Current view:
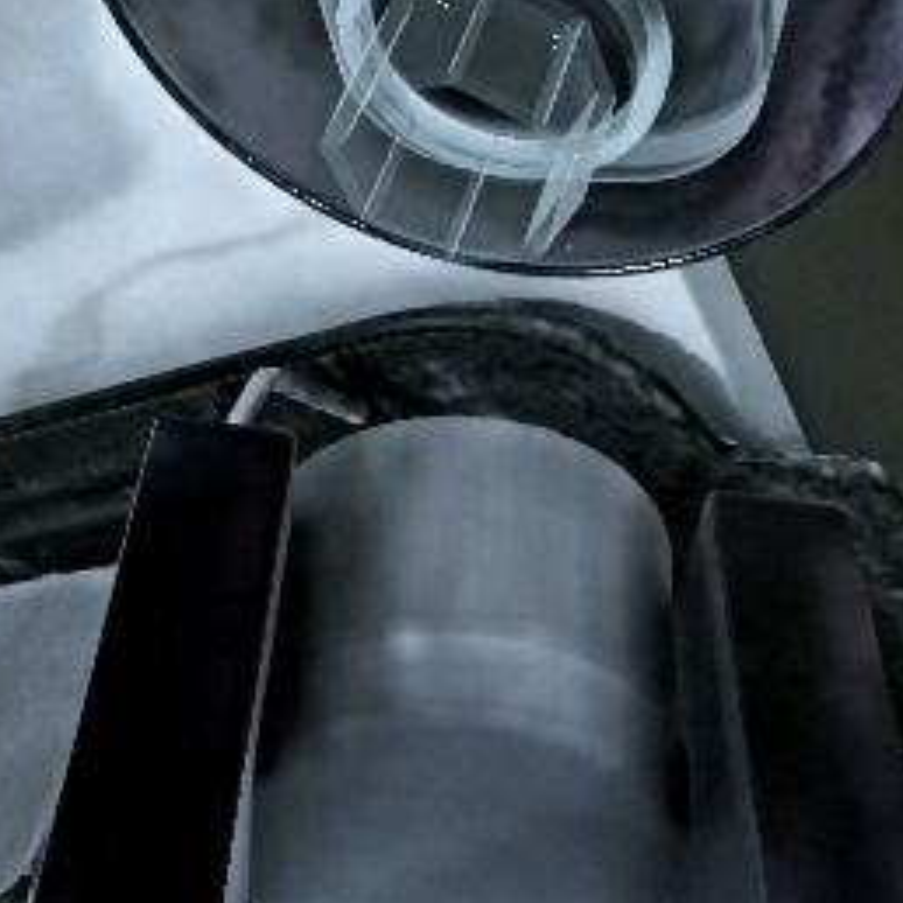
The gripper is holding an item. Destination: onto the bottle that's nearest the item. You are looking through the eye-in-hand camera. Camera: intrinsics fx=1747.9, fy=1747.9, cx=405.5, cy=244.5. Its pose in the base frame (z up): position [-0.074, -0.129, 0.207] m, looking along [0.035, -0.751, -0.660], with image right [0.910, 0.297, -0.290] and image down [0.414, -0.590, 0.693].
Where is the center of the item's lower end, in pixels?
[463, 554]
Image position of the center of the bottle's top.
[449, 172]
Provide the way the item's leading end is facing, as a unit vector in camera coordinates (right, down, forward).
[0.05, -0.65, 0.76]
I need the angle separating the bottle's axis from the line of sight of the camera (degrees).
46 degrees
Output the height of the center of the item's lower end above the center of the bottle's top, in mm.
27.0 mm
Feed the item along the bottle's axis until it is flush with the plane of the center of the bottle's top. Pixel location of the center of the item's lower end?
[572, 225]
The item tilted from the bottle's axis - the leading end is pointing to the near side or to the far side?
far side
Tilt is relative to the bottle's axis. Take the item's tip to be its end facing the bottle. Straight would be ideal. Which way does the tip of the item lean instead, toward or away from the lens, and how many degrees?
Away from the lens, 9°
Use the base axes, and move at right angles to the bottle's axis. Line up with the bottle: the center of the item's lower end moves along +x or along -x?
-x
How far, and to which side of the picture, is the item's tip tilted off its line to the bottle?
12° to the left
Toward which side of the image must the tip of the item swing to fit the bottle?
Right
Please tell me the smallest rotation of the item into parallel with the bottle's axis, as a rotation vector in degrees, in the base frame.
[10, -11, 0]
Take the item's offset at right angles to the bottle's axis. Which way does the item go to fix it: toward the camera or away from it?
Toward the camera, 0.7 mm.
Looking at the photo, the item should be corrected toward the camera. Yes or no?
Yes
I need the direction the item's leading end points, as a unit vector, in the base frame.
[-0.20, -0.17, -0.97]
